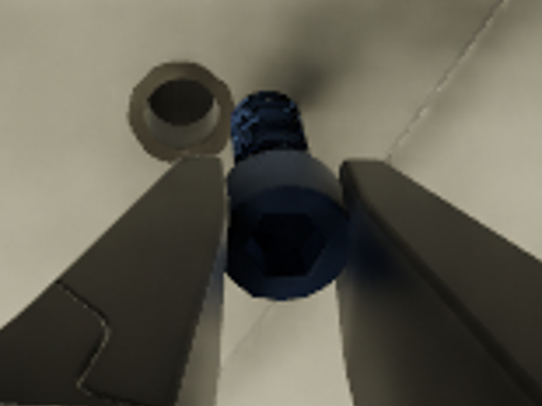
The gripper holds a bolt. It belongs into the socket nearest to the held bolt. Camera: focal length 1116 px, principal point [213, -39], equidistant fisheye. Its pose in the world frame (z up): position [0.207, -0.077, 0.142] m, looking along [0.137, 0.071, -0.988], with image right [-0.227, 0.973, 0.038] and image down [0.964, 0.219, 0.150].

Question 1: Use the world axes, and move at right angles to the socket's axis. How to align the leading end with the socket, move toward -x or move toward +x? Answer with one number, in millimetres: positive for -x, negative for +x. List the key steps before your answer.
Move to the right ≈ -9.5 mm, along [-0.38, 0.93, 0.00]
Move away from the viewer ≈ -1.3 mm, along [0.93, 0.38, 0.00]
x: -9.5 × -0.38 + -1.3 × 0.93 = 2.4 mm
Answer: -2.4

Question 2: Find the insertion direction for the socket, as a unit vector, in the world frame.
[0.00, 0.00, -1.00]

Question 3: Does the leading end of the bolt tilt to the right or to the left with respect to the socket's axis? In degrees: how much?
2° right

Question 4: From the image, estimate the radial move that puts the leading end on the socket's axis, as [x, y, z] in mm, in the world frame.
[2.4, -9.3, 0.0]

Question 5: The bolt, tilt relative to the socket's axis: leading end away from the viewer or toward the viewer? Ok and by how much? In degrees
7° toward

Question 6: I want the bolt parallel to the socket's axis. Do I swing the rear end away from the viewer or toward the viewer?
Toward

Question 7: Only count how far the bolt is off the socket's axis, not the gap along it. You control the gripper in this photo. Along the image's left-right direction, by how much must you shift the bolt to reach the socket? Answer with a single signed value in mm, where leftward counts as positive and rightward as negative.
+9.5 mm

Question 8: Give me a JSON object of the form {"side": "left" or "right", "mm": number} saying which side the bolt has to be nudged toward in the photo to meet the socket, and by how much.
{"side": "left", "mm": 9.5}

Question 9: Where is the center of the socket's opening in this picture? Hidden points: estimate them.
[181, 114]

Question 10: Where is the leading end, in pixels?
[265, 120]

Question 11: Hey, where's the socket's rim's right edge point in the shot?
[218, 108]

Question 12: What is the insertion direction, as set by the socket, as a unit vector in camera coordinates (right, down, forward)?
[-0.04, -0.15, 0.99]

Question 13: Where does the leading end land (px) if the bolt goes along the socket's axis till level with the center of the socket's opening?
[262, 111]
